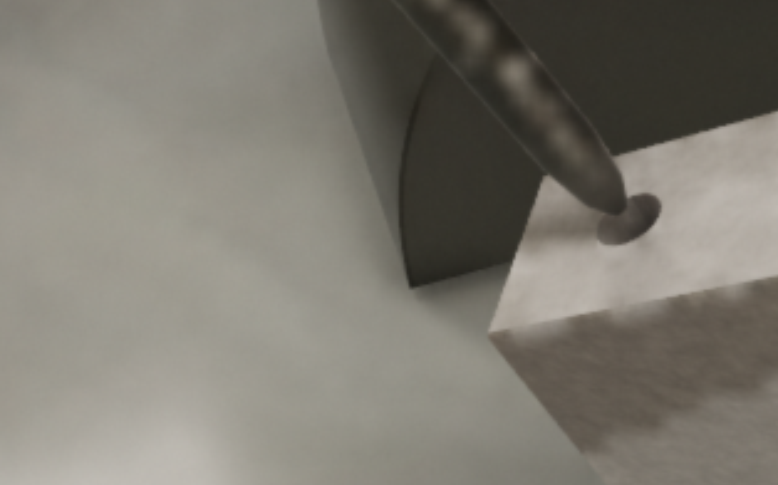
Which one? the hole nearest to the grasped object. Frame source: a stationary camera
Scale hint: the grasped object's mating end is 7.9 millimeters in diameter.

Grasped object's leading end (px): (621, 211)
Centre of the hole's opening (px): (628, 219)
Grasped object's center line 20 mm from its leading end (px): (519, 91)
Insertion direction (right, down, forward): [0.51, 0.63, 0.59]
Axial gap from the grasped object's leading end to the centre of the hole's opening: 1.4 mm
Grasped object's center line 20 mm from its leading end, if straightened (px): (540, 84)
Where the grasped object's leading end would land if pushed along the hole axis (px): (627, 219)
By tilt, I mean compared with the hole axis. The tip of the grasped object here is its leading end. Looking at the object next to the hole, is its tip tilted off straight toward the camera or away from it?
Its tip is tilted off toward the camera.
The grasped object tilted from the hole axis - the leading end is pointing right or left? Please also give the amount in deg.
Right, 7°
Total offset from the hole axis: 0.2 mm
